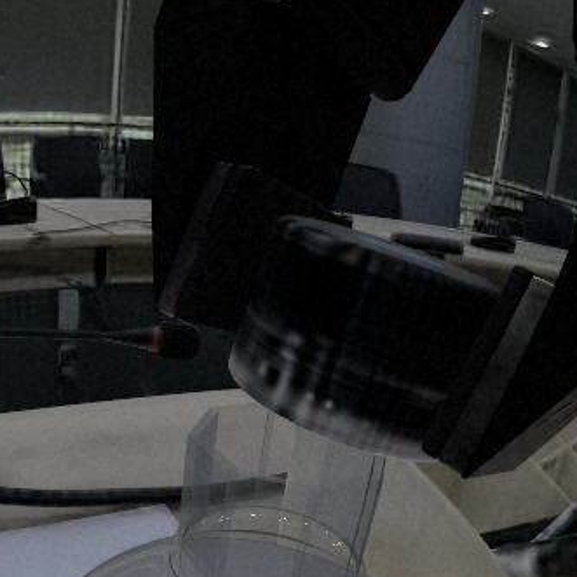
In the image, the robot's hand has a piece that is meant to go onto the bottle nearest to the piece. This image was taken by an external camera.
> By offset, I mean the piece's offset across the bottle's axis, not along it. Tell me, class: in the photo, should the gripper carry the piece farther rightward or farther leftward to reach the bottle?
It should carry it farther leftward.

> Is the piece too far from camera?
Yes

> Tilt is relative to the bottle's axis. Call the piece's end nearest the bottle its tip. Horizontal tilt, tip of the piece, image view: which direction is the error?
Left

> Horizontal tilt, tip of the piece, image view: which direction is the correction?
Right

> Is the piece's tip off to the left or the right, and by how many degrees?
The left, 8.2°
